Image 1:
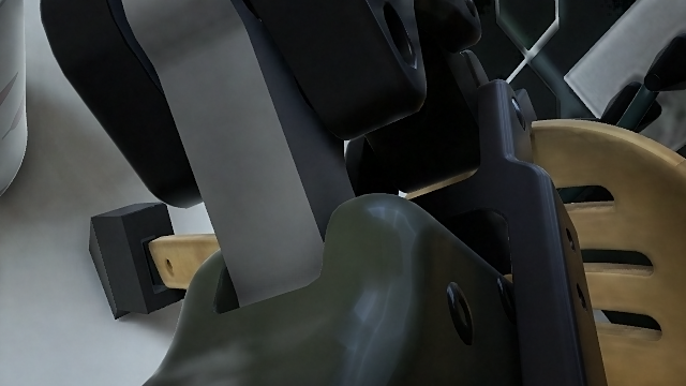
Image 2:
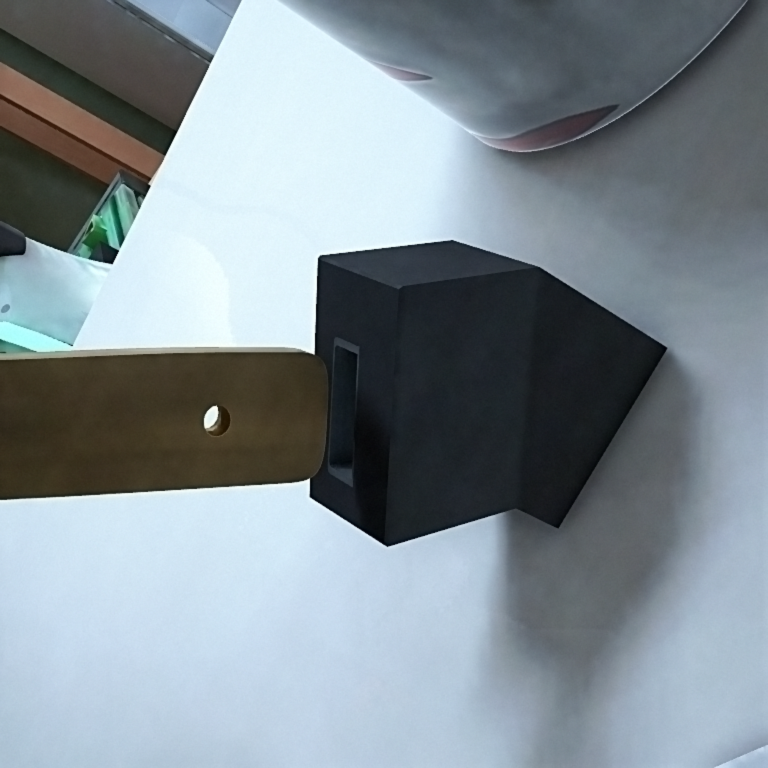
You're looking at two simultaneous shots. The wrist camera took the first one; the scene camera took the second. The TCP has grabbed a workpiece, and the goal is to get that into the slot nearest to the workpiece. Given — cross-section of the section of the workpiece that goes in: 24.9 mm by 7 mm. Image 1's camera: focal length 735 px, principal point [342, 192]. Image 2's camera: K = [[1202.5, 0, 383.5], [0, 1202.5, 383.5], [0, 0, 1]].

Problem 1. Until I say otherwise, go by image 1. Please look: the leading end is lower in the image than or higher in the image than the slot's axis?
higher
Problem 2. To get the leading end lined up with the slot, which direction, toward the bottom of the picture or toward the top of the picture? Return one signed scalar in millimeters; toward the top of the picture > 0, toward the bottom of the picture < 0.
-1.1
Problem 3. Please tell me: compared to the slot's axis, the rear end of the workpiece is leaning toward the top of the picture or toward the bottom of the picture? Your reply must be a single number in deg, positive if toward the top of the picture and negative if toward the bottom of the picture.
1
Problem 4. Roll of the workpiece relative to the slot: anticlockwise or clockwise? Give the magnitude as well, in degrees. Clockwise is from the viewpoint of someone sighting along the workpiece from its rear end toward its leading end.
7° anticlockwise
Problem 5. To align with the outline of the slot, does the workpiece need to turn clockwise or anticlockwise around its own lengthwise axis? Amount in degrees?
7° clockwise
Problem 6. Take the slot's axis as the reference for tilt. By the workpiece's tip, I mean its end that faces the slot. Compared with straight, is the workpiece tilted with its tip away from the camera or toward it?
It's tilted with its tip away from the camera.
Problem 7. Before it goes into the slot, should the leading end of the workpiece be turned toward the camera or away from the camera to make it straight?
toward
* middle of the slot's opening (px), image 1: [154, 264]
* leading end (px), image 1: [161, 262]
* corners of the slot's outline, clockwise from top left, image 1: [141, 242], [154, 238], [167, 285], [154, 291]
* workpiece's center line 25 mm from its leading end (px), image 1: [177, 262]
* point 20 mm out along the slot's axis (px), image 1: [174, 265]
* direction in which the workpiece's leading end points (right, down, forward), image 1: [-0.52, 0.08, 0.85]
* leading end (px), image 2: [319, 413]
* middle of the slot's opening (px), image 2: [342, 411]
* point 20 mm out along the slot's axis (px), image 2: [254, 430]
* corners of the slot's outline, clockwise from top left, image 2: [334, 343], [357, 354], [351, 479], [329, 465]
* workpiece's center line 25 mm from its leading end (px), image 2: [194, 418]
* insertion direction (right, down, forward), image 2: [0.79, -0.16, 0.59]
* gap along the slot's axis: 6.0 mm
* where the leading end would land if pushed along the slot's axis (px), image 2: [345, 408]
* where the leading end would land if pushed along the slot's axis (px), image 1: [155, 262]
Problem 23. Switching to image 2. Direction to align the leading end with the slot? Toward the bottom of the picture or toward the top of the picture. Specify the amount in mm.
0.5 mm down
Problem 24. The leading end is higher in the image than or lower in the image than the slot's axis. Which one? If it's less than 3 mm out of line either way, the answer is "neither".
neither
